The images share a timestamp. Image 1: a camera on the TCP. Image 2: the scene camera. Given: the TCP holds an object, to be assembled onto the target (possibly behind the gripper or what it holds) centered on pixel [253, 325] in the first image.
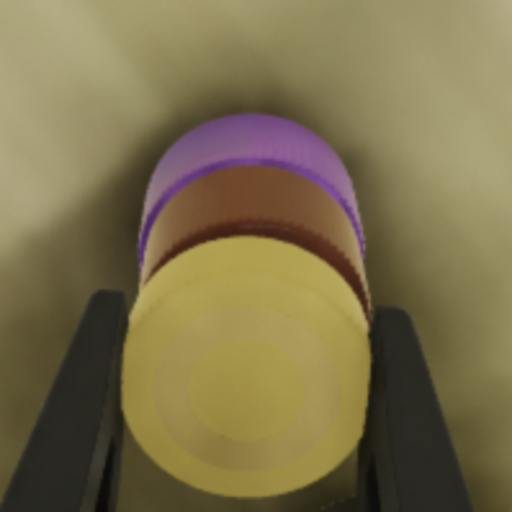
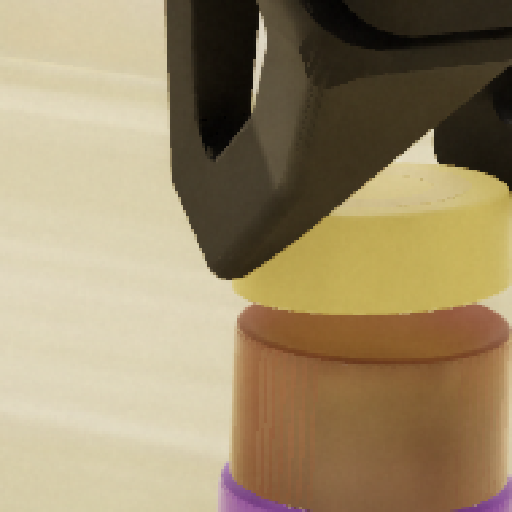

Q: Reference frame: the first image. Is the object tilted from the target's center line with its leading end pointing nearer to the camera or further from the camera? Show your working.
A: If it were straight, the object would be seen about 32° from end-on
It's seen about 28° from end-on
Its back end leans 32 - 28 = 4° nearer to the camera, so its leading end points further from the camera
Final answer: Further

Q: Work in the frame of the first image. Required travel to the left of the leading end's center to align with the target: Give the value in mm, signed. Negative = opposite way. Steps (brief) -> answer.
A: Leading end at (247, 348), target at (253, 325)
Gap along the axis ≈ 4.3 mm
Pushed straight on, it lands at (247, 329)
Its miss has a component of 6.2 px to the left
Scale that way ≈ 8.07 px/mm
Offset = 6.2 / 8.07 = 0.8 mm
Final answer: -0.8
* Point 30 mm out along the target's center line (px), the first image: (256, 483)
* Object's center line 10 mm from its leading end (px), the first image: (246, 389)
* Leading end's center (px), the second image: (372, 283)
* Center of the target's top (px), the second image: (374, 320)
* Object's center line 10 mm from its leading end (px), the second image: (370, 189)
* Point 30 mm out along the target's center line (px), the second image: (385, 41)
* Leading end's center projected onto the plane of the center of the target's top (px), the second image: (371, 322)

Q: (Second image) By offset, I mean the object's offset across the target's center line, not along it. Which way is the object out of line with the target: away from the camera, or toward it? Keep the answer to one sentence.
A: It is out of line toward the camera.

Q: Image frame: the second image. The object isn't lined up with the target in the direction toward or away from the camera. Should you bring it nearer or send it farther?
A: Farther

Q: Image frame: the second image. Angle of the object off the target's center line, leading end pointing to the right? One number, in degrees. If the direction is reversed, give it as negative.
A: 3
